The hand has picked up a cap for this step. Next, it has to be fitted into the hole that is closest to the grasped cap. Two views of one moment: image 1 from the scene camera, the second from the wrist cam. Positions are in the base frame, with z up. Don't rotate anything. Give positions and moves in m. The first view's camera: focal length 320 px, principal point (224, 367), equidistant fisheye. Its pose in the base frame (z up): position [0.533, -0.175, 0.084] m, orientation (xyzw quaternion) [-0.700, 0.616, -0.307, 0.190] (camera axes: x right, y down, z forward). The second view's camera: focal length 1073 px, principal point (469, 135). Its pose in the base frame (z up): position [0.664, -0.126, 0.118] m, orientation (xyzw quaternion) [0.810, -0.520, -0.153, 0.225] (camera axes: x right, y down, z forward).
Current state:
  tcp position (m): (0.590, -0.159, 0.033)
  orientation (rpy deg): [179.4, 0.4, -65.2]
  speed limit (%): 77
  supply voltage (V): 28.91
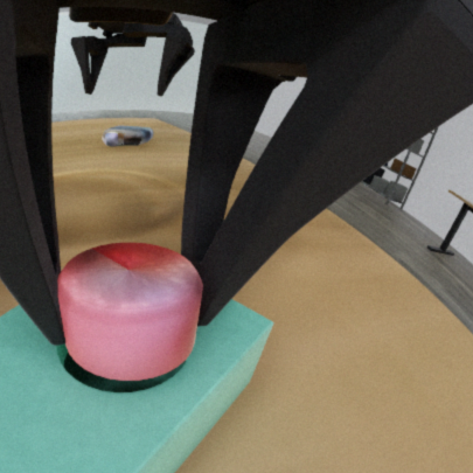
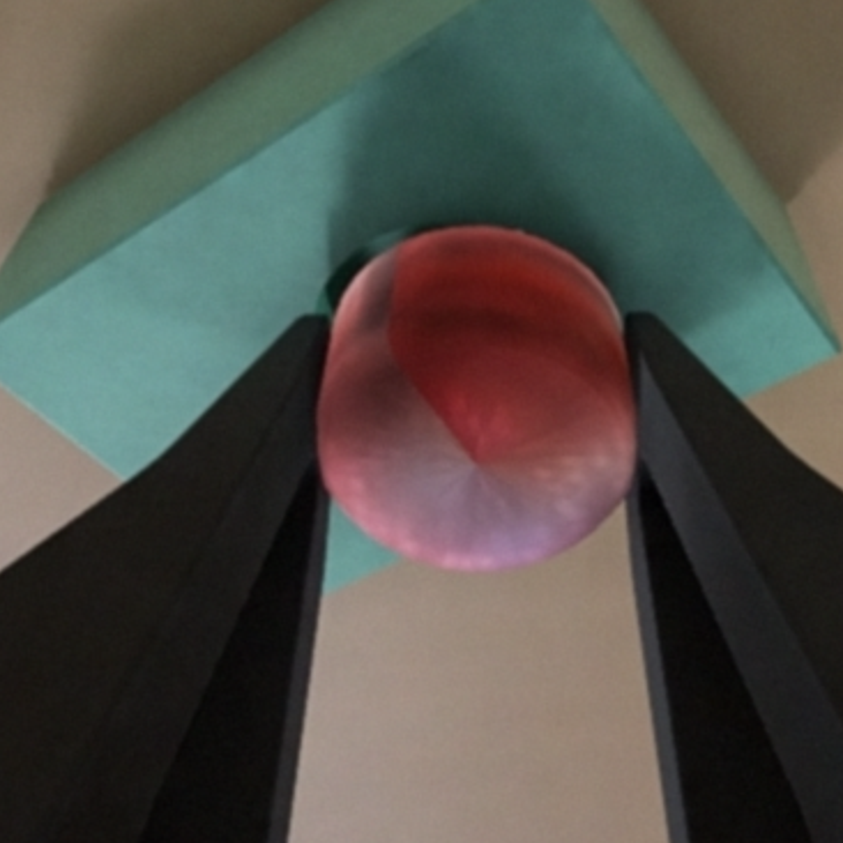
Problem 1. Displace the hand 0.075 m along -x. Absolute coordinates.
(0.515, -0.159, 0.033)

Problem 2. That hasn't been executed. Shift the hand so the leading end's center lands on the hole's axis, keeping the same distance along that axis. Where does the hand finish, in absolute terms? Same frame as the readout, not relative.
(0.589, -0.158, 0.033)

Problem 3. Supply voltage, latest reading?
28.91 V
